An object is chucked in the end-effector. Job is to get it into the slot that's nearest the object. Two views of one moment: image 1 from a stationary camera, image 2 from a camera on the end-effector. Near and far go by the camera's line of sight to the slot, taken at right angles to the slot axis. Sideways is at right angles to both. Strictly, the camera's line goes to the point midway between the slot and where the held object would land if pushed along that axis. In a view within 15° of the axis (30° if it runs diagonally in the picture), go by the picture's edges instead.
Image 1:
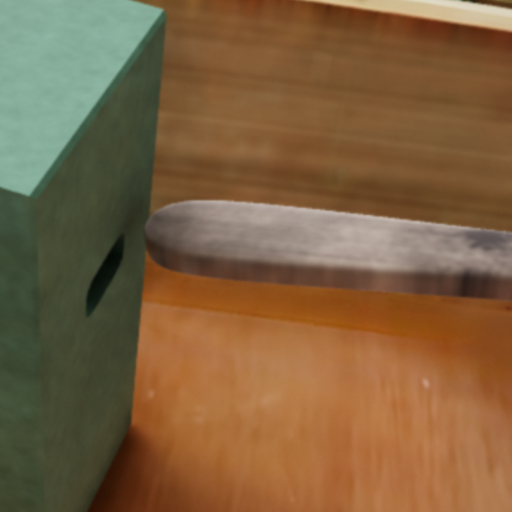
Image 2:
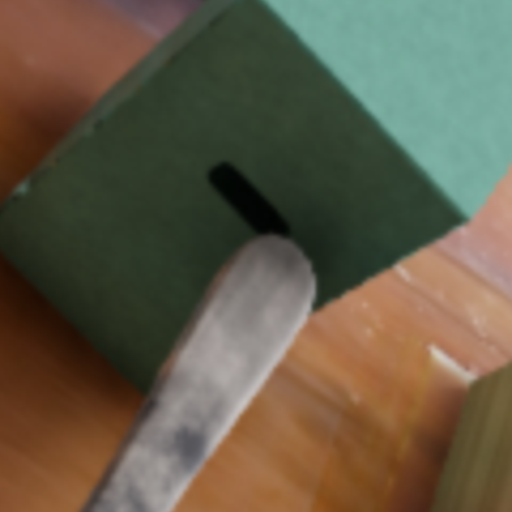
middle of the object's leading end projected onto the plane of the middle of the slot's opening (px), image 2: [299, 240]
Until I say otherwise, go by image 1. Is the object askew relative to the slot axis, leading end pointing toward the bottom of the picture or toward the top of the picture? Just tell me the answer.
down
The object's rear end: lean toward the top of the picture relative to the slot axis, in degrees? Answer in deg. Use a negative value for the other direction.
10.3
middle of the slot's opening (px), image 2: [249, 203]
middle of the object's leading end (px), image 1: [148, 232]
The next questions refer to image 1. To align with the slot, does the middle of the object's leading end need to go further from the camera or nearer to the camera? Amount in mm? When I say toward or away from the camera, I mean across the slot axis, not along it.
5.2 mm nearer
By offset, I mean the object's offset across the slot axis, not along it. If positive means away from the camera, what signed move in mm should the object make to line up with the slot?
-5.2 mm
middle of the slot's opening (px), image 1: [105, 274]
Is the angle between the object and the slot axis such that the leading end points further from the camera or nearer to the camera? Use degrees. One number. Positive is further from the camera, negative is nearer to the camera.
9.0
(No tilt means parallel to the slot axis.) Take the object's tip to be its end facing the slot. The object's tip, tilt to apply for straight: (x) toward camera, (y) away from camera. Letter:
x
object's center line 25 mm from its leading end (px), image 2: [229, 346]
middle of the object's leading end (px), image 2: [289, 254]
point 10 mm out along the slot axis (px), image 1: [170, 295]
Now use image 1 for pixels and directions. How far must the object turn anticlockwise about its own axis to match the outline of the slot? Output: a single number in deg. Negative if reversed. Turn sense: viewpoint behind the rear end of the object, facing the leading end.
-0.7
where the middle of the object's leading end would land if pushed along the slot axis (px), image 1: [127, 225]
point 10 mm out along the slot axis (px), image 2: [215, 245]
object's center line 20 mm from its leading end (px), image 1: [279, 244]
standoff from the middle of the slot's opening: 3.2 mm
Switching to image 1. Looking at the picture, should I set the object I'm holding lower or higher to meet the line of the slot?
lower
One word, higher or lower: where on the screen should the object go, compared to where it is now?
lower
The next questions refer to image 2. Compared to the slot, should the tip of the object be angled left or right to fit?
Right.
